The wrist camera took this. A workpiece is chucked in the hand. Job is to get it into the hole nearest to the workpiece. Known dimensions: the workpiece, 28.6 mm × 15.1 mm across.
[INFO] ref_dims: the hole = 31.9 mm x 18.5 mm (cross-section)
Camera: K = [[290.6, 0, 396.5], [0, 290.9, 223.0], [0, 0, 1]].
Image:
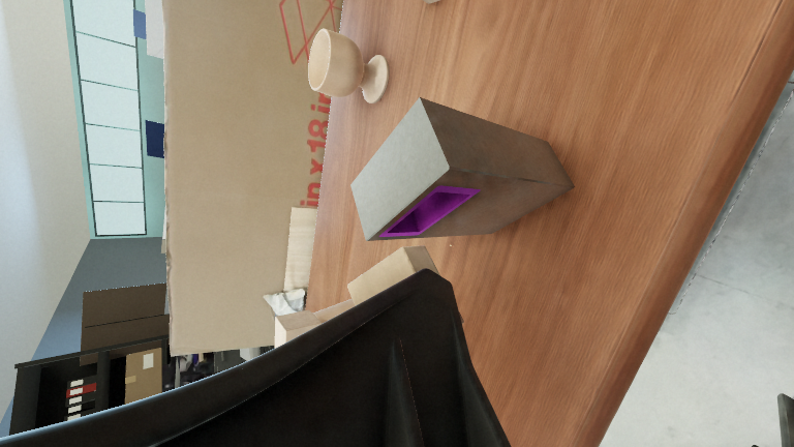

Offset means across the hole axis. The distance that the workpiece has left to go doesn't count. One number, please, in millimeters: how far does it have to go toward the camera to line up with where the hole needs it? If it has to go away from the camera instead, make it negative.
-4.5 mm
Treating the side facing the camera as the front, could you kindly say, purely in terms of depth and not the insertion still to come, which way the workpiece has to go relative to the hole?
Toward the back
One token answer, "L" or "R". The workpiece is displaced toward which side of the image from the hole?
L
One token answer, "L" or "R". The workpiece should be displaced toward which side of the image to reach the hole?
R
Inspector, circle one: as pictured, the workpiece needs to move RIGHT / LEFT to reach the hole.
Right
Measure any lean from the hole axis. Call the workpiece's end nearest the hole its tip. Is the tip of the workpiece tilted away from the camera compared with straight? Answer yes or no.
no
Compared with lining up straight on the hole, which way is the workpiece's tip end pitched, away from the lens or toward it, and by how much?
Toward the lens, 1.8°
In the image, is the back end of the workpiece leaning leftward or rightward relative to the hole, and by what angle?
Rightward, 8.1°
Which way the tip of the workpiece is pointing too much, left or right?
It points too much to the left.
